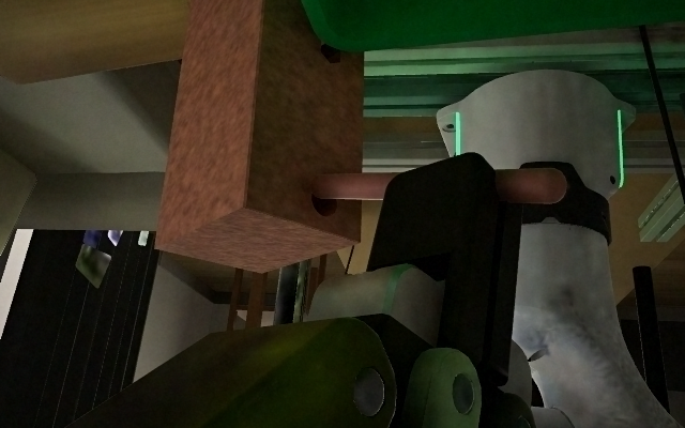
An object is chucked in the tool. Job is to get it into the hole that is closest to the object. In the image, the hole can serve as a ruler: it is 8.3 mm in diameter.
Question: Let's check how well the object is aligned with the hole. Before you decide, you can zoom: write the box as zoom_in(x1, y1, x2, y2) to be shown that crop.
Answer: zoom_in(290, 100, 450, 260)
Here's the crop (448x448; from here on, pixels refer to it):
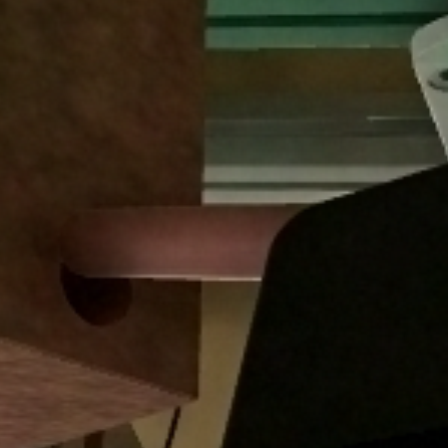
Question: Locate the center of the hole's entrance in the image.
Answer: (96, 282)
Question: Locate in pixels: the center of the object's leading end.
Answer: (75, 242)
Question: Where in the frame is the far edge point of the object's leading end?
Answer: (99, 233)
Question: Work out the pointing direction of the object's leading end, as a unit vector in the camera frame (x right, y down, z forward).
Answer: [-0.64, -0.03, 0.76]
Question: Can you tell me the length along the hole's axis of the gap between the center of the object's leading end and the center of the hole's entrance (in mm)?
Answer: 1 mm
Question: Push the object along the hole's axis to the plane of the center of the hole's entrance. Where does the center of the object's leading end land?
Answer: (65, 246)
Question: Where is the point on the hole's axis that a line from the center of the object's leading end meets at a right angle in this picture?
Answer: (106, 279)
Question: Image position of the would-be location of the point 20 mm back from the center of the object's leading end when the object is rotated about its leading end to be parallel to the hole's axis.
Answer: (233, 173)
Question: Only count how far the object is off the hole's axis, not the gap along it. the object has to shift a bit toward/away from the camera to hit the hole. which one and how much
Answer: away, 2 mm
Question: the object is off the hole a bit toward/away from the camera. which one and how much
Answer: toward, 2 mm
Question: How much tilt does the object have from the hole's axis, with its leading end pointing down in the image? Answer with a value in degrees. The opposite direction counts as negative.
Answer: -14
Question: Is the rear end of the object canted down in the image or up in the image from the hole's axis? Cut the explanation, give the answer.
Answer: down
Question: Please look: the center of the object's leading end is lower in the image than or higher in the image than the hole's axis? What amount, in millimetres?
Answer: higher, 4 mm
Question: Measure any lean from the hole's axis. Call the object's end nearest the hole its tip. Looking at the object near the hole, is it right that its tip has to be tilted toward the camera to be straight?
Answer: Yes
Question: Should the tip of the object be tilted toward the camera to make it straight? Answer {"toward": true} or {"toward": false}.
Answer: {"toward": true}
